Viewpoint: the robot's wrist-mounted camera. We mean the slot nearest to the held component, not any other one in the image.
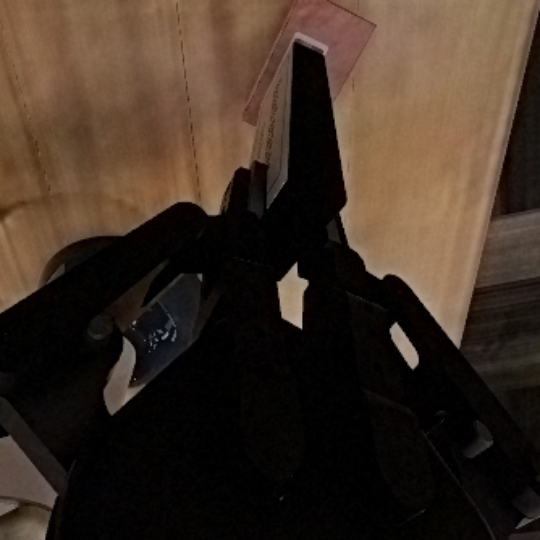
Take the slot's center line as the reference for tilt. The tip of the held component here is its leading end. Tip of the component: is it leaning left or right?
Right.
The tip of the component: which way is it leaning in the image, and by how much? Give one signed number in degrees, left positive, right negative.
-4°
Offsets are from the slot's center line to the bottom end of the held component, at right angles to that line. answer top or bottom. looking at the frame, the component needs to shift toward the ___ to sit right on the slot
bottom
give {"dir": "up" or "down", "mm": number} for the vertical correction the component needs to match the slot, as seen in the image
{"dir": "down", "mm": 2.9}
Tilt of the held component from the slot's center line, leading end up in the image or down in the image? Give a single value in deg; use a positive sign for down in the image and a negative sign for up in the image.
-13
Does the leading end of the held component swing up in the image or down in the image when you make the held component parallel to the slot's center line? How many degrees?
Down, 13 degrees
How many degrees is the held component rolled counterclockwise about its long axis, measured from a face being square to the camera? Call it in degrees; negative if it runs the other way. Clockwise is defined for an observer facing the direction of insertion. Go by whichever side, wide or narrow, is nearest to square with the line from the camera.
-24
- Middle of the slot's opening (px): (293, 77)
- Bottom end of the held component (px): (290, 81)
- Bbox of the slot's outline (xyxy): [263, 36, 324, 115]
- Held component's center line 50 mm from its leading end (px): (288, 119)
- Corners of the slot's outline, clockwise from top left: (295, 36), (324, 51), (291, 115), (263, 103)
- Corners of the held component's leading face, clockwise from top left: (293, 40), (325, 54), (288, 118), (259, 106)
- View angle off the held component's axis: 26 degrees
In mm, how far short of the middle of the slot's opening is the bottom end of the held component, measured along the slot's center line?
Hard to tell when looking along the axis: roughly 20 to 48 mm. A side view would settle it.
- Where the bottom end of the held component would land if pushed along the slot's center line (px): (288, 74)
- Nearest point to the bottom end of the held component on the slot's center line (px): (295, 85)
